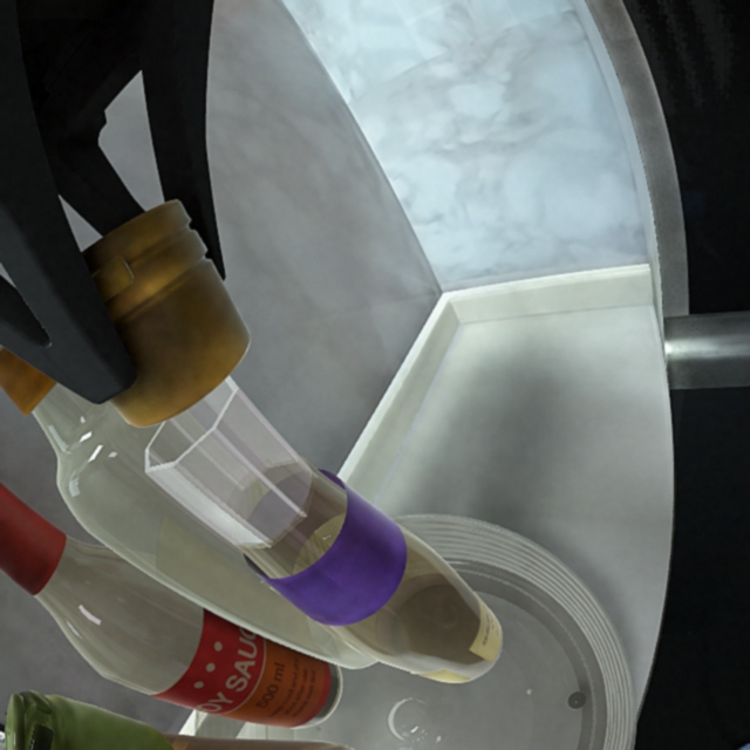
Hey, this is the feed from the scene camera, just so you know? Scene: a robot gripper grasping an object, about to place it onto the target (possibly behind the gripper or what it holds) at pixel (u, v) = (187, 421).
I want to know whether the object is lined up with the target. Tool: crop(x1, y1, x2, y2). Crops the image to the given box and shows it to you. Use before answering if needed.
crop(0, 190, 330, 520)
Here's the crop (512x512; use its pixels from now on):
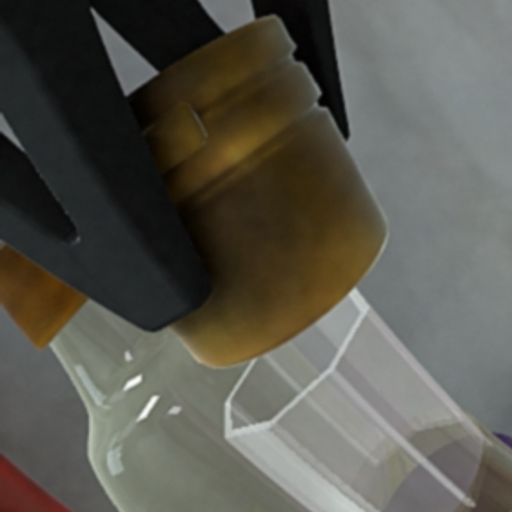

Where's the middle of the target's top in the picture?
(290, 358)

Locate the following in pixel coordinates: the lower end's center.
(288, 284)

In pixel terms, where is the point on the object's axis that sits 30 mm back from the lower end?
(175, 99)

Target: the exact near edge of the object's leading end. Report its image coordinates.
(323, 318)

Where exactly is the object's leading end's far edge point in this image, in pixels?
(264, 260)

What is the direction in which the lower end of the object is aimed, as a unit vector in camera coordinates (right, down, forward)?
[0.32, 0.77, 0.56]

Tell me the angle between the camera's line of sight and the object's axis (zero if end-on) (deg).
71 degrees

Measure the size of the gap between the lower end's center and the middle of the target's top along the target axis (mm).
6.7 mm

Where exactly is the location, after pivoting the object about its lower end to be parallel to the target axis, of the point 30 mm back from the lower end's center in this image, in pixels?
(158, 114)

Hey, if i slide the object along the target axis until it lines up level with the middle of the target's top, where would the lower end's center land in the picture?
(317, 318)

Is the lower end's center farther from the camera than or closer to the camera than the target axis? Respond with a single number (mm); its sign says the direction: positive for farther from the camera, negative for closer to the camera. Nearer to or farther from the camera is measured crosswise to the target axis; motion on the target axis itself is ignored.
4.3

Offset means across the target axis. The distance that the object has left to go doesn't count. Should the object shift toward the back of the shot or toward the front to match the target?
Toward the front

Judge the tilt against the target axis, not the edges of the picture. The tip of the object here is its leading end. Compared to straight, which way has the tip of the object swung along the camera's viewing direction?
Away from the camera

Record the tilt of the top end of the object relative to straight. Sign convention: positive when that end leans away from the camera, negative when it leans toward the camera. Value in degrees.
-6°

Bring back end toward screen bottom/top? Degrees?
Toward screen bottom, 5°

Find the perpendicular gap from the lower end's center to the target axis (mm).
8.0 mm
